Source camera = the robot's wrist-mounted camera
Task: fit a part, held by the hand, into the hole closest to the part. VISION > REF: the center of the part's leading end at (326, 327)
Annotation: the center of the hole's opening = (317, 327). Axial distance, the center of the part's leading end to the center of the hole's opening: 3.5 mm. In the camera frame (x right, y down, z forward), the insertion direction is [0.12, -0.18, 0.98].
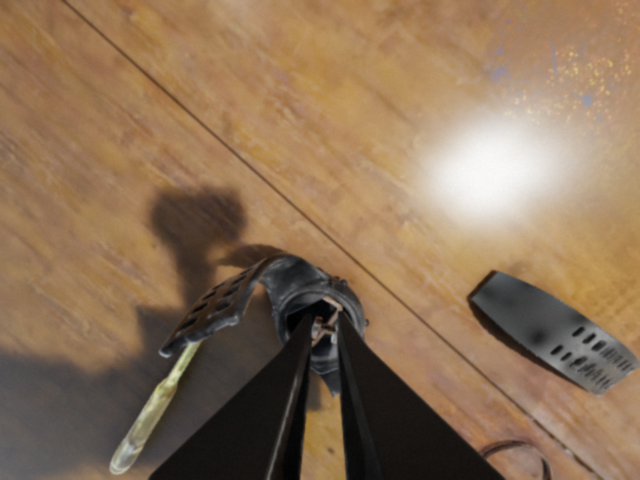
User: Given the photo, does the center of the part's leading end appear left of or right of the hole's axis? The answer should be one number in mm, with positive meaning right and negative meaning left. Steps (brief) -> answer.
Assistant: Leading end at (326, 327), hole at (317, 327)
Gap along the axis ≈ 3.5 mm
Pushed straight in, it lands at (327, 323)
Its miss has a component of 8.5 px right
Scale that way ≈ 1.98 px/mm
Offset = 8.5 / 1.98 = 4.3 mm
So: 4.3
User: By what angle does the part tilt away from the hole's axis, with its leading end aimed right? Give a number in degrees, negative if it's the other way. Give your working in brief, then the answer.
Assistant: Leading end at (326, 327)
10 mm back along its center line: (326, 346)
If it were straight, that would be at (324, 339)
The difference has a component of 3.1 px right
At about 2.25 px/mm, that's 3.1 / 2.25 = 1.4 mm
Its back end leans asin(1.4 / 10) = 8° that way, so its leading end points left
So: -8
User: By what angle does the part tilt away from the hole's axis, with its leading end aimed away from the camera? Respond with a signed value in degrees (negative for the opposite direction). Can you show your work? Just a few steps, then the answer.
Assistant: If it were straight, the part would be seen about 32° from end-on
It's seen about 53° from end-on
Its back end leans 53 - 32 = 21° farther from the camera, so its leading end points closer to the camera
So: -21
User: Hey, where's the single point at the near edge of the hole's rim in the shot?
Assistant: (323, 295)
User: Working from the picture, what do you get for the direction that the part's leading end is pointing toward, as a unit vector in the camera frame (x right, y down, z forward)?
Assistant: [0.03, -0.53, 0.85]
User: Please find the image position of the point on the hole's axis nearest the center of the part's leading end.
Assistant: (316, 331)
